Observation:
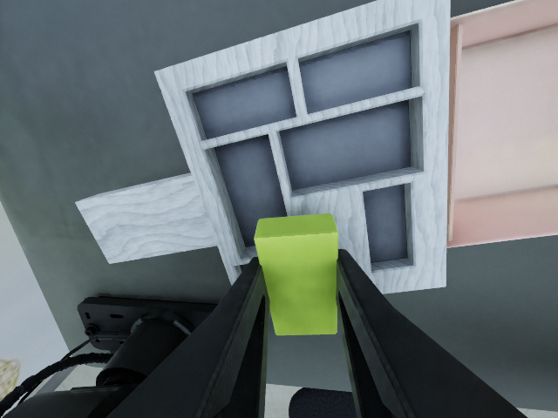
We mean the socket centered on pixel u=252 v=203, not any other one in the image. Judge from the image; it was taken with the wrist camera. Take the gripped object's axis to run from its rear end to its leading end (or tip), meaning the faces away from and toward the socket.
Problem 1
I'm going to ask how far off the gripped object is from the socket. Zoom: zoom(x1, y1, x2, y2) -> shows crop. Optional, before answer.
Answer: zoom(90, 100, 390, 400)
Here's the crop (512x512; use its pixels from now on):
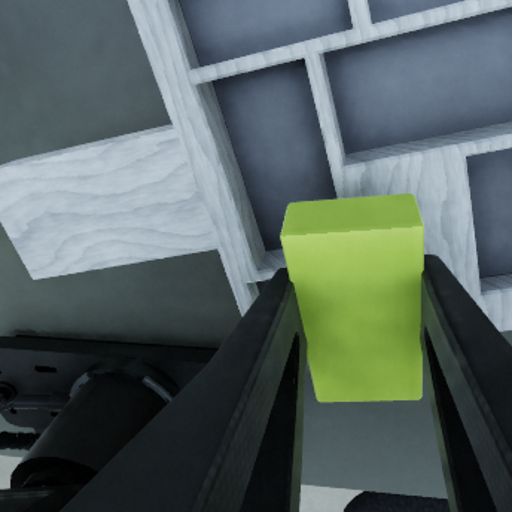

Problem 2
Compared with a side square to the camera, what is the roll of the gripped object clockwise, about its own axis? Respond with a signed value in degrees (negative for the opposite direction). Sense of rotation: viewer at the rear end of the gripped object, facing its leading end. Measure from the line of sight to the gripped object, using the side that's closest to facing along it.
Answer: -2.3

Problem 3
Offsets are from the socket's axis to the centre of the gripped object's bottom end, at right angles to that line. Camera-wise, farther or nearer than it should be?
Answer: Farther

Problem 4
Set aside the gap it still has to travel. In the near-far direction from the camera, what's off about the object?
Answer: It's too far from the camera.

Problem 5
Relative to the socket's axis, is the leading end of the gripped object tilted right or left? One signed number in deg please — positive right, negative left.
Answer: -4.5

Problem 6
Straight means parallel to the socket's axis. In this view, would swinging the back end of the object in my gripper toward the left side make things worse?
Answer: No

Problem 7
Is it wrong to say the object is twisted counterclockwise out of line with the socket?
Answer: Yes

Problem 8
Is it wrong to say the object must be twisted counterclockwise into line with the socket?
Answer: No

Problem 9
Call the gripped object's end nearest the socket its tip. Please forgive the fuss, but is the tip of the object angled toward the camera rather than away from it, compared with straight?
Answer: Yes

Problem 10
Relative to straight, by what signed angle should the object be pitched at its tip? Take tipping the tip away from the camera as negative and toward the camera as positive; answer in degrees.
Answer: -9.3°
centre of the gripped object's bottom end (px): [359, 289]
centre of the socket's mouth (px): [277, 176]
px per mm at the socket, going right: 3.4
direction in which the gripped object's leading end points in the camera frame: [0.05, -0.51, 0.86]
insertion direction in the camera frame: [0.09, -0.35, 0.93]
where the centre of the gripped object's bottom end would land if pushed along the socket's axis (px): [359, 251]
